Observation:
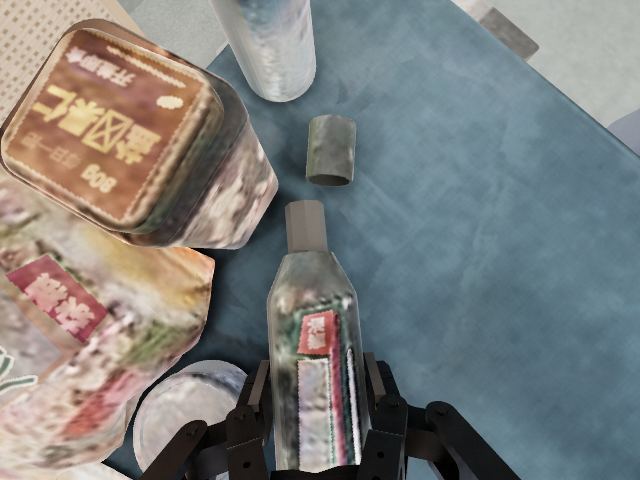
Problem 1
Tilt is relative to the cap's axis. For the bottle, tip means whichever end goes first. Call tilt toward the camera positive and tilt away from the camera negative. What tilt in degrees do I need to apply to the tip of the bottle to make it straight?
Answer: +5°
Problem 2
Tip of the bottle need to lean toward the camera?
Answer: Yes
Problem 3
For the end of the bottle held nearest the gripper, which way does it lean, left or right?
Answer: right
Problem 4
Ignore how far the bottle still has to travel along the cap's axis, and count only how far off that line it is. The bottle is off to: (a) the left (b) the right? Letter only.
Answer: a
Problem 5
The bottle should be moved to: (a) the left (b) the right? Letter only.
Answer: b
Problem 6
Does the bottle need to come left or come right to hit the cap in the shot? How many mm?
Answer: Right, 13.5 mm
